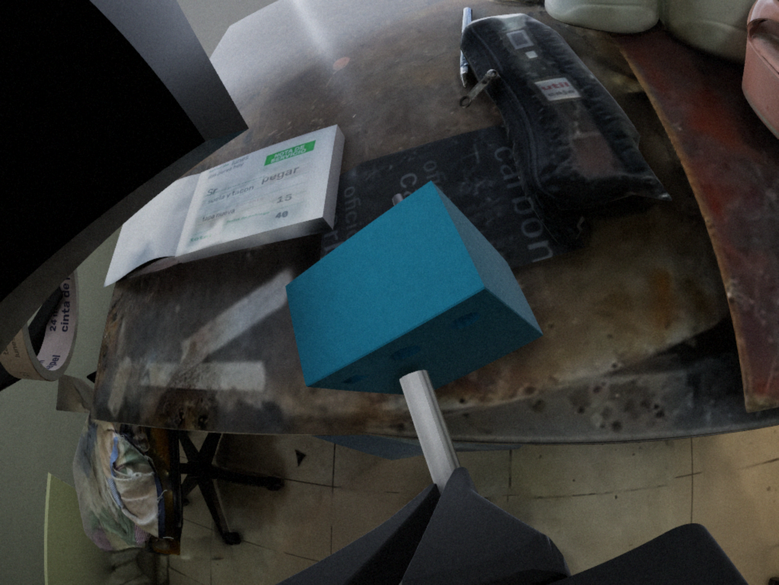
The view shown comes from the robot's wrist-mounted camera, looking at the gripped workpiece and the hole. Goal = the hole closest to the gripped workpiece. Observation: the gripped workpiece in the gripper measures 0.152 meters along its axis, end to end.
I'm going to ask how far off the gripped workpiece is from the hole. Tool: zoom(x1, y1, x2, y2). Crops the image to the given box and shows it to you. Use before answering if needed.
zoom(310, 310, 470, 470)
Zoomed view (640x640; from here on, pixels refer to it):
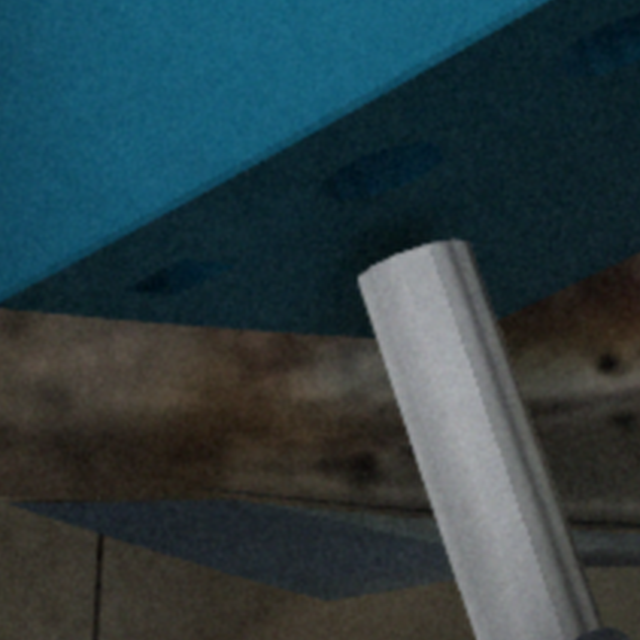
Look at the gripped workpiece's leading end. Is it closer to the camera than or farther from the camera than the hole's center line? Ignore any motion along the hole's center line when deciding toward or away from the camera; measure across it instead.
farther
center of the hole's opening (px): (383, 171)
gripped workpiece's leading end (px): (414, 263)
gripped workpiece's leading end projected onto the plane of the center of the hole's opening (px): (386, 182)
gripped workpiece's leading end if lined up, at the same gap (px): (411, 254)
